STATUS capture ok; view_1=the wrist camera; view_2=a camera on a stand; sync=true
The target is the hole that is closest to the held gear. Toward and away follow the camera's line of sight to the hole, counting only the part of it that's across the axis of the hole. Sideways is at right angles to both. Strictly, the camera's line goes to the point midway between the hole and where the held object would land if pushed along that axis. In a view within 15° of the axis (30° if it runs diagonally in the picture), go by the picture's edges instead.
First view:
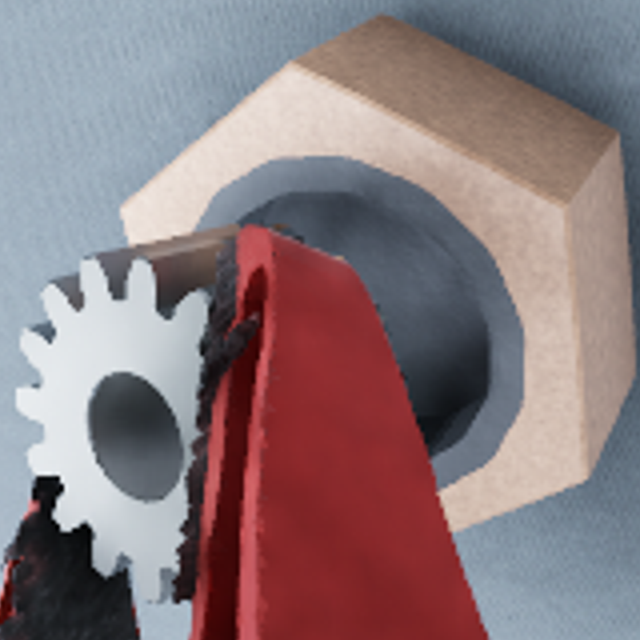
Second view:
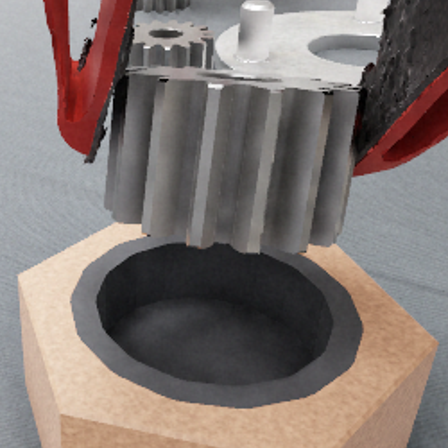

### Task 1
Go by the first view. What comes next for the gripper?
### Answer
Swing the held gear's tail end 15° right and 4° away from the camera, pivoting on its leading end. Shift the held gear 2.7 mm right. Then slide it straight in.
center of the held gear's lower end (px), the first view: (270, 383)
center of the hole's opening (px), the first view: (343, 336)
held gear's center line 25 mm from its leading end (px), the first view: (136, 436)
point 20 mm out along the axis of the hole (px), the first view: (277, 406)
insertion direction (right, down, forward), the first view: [0.54, -0.50, 0.68]
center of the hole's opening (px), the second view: (211, 303)
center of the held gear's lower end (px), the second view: (218, 217)
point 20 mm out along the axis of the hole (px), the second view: (220, 215)
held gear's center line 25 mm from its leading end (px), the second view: (237, 80)
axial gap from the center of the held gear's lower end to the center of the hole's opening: 17.8 mm
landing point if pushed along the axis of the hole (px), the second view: (210, 295)
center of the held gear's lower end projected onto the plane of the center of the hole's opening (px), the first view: (330, 322)
